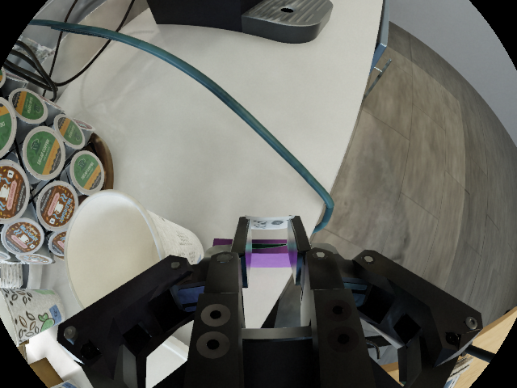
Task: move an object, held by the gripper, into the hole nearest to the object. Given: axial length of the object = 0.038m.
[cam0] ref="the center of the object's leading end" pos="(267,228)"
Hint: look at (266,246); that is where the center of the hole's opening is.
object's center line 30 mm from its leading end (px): (269,219)
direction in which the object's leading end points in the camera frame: [0.01, 0.34, 0.94]
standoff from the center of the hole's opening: 4.2 mm
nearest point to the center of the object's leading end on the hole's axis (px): (266,243)
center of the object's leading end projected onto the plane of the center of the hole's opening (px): (267,232)
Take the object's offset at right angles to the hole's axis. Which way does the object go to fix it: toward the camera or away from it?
Toward the camera, 11.9 mm.
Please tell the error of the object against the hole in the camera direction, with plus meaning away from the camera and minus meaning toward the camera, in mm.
+11.9 mm
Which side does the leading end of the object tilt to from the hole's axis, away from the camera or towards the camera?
away
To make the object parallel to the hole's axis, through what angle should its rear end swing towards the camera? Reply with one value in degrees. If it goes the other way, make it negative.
-24
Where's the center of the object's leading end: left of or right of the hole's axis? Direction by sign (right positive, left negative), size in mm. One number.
0.7
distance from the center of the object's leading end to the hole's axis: 11.9 mm
